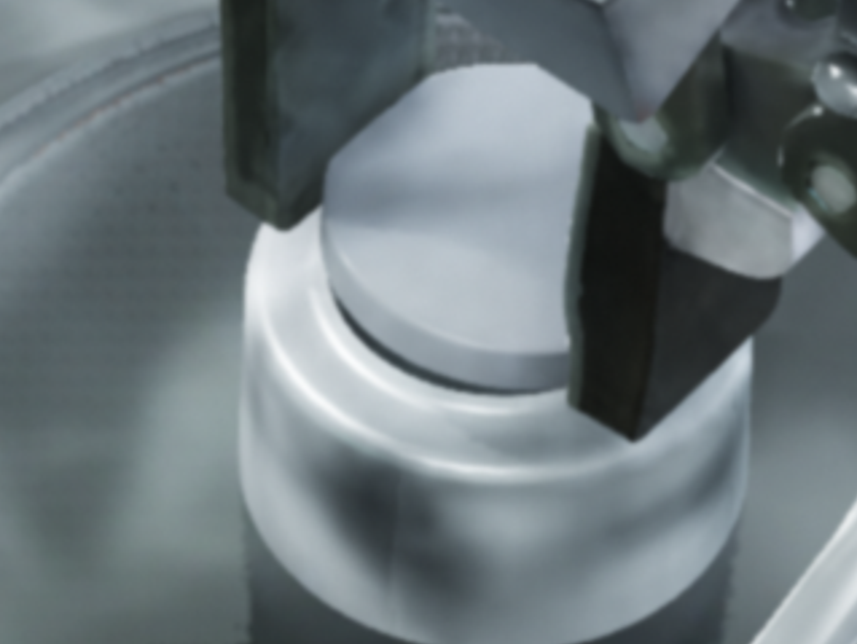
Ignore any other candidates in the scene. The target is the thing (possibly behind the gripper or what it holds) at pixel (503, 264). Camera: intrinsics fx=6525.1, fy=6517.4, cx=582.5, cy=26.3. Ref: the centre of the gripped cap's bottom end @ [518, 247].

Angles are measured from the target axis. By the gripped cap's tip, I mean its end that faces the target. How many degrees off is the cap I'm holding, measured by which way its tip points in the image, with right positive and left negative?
-2°
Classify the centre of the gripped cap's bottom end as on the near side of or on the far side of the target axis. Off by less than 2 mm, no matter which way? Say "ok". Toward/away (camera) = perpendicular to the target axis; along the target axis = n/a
Near side
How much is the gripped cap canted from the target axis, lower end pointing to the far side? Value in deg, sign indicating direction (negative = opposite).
-1
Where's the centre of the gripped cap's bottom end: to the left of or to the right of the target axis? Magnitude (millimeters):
Right, 1 mm
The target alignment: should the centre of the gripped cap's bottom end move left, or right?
Left
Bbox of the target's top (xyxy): [317, 129, 689, 404]
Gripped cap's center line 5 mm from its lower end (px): [522, 207]
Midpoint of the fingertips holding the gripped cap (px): [500, 260]
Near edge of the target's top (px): [495, 405]
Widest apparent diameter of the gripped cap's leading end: 398 px
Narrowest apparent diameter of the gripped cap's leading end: 287 px
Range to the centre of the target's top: 57.3 cm
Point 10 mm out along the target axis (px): [507, 187]
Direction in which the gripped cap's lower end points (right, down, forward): [-0.07, 0.71, 0.70]
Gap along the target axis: 5 mm
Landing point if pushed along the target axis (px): [516, 288]
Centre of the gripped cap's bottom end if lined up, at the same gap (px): [505, 223]
